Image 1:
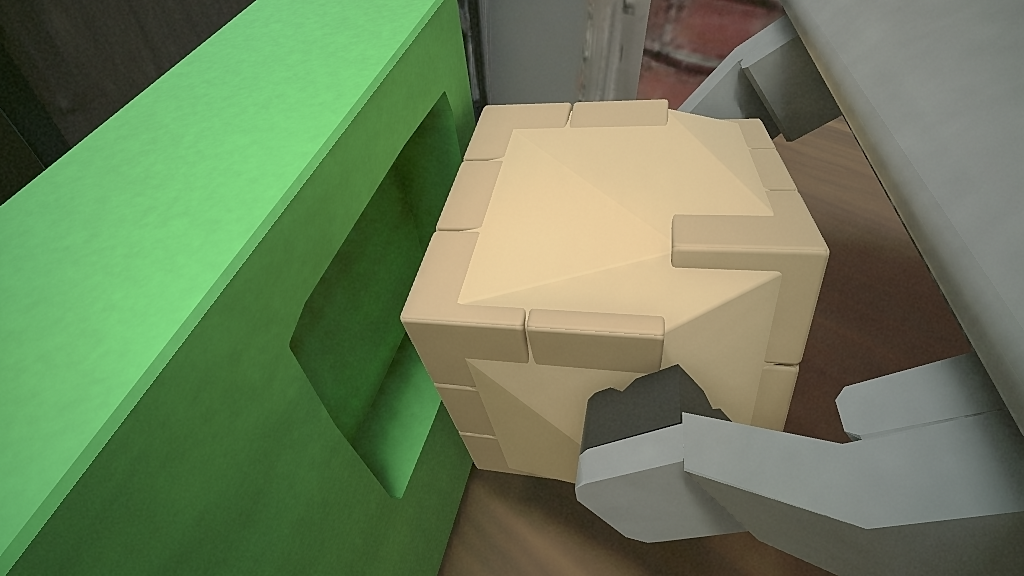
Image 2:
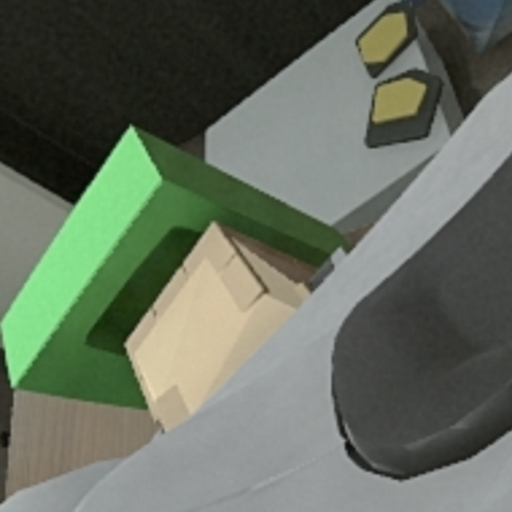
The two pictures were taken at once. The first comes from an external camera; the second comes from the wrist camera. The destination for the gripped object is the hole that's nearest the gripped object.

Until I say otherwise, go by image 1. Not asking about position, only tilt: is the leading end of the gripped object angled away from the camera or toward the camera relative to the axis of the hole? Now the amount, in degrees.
away, 1°
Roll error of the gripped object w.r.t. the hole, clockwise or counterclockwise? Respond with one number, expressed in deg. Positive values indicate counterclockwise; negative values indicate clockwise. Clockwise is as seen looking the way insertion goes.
0
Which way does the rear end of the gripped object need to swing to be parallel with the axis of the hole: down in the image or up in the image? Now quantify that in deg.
down, 6°
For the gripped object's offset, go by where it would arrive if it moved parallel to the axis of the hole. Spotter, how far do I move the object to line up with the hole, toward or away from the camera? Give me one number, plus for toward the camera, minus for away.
+11.5 mm
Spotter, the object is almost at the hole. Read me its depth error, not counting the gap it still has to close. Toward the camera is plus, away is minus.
-11.5 mm
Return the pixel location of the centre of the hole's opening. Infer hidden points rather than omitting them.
(421, 304)
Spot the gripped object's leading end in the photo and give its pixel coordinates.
(479, 292)
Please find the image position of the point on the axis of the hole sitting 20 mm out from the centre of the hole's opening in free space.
(522, 321)
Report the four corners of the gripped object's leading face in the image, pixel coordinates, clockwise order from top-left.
(483, 104), (521, 279), (476, 469), (397, 318)
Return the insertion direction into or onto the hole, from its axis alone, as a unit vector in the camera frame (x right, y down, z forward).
[-0.96, -0.15, 0.22]
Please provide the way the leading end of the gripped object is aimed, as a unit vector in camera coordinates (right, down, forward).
[-0.97, -0.05, 0.24]
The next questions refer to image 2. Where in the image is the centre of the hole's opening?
(188, 308)
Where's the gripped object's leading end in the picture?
(227, 307)
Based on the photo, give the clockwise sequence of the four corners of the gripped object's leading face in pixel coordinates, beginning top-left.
(213, 219), (323, 270), (238, 374), (123, 343)
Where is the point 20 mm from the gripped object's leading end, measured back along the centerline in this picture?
(250, 344)
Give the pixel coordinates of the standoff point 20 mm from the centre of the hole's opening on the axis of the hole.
(209, 348)
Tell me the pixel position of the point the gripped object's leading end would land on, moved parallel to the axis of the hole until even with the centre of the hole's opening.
(219, 292)
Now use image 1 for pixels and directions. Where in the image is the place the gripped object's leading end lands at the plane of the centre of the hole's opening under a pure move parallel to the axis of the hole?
(445, 287)
